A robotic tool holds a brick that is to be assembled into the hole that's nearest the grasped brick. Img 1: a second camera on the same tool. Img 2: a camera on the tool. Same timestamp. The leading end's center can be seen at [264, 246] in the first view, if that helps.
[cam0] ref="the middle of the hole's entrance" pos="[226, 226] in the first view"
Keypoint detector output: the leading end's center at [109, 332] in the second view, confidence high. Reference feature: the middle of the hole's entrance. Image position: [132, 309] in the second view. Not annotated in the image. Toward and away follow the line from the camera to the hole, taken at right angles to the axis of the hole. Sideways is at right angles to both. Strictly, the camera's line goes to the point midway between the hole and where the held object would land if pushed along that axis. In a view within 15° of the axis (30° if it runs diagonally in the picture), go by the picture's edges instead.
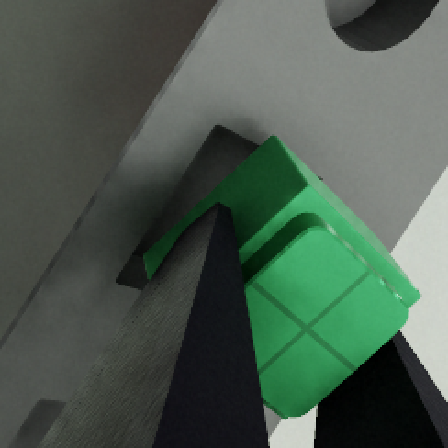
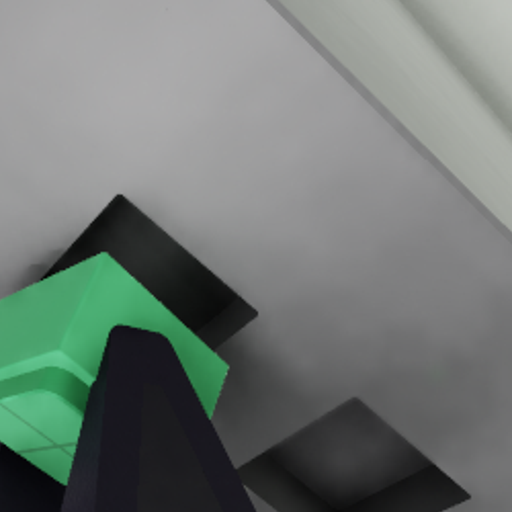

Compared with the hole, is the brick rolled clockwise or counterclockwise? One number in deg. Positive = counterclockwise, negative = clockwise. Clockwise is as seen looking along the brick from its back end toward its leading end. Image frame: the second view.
-11

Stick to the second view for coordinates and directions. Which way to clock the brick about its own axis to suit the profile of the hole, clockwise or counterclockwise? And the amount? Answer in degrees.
11 degrees counterclockwise

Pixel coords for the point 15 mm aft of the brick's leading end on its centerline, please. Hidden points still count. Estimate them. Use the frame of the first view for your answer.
[288, 294]

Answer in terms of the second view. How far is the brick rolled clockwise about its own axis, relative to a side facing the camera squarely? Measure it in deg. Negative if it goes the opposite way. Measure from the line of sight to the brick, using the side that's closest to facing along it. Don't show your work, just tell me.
30

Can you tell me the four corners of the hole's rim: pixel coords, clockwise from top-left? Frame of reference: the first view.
[216, 122], [323, 179], [235, 314], [113, 282]

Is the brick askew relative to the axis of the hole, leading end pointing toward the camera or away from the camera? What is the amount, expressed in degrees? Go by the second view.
21 degrees toward

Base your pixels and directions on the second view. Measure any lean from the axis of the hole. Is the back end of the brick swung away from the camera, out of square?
Yes

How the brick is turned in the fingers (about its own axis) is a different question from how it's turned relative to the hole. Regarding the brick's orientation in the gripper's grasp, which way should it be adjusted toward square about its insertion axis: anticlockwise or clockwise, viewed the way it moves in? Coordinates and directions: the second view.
Anticlockwise

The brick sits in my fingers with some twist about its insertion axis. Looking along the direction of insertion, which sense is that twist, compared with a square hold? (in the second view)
Clockwise

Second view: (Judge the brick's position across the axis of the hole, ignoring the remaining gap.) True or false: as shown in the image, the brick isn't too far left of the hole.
False

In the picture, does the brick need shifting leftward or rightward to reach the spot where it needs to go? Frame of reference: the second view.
It needs shifting rightward.

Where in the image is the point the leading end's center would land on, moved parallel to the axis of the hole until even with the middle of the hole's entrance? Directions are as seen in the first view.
[233, 216]

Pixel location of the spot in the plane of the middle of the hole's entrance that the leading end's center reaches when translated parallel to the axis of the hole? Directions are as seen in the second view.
[122, 301]

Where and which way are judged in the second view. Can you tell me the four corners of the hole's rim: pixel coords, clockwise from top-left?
[119, 191], [260, 313], [143, 405], [17, 305]

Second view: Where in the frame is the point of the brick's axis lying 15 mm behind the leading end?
[79, 401]

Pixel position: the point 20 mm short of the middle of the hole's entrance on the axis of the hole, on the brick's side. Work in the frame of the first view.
[289, 288]

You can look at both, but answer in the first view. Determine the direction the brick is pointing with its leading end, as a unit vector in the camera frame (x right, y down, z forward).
[-0.25, -0.33, 0.91]

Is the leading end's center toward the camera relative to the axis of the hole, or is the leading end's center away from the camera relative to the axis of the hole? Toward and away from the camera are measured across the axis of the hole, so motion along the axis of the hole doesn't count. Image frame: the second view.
Toward

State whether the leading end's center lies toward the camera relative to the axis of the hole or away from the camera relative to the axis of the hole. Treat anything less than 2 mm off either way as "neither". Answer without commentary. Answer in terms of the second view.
neither
